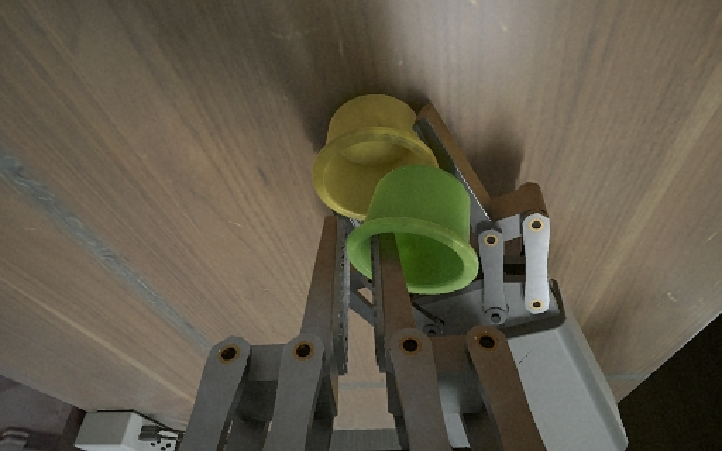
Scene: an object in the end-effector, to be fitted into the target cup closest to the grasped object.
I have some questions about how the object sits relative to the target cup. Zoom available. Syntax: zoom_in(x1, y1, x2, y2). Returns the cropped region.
zoom_in(260, 0, 590, 330)
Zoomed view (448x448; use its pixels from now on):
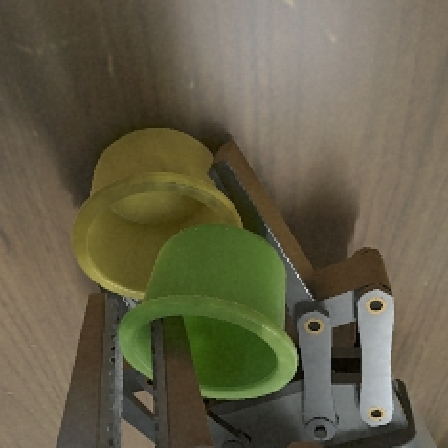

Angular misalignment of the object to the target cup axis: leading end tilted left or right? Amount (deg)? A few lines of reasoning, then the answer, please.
Leading end at (221, 263)
30 mm back along its center line: (206, 344)
If it were straight, that would be at (230, 343)
The difference has a component of 24.1 px left
At about 3.58 px/mm, that's 24.1 / 3.58 = 6.7 mm
Its back end leans asin(6.7 / 30) = 13° that way, so its leading end points right
Final answer: Right, 13 degrees

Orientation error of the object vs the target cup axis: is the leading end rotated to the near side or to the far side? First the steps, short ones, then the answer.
If it were straight, the object would be seen about 48° from end-on
It's seen about 51° from end-on
Its back end leans 51 - 48 = 3° to the far side, so its leading end points to the near side
Final answer: Near side
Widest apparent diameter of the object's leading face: 117 px
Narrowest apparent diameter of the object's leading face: 74 px
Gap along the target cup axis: 6.9 mm
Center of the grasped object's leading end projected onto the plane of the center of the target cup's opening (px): (219, 247)
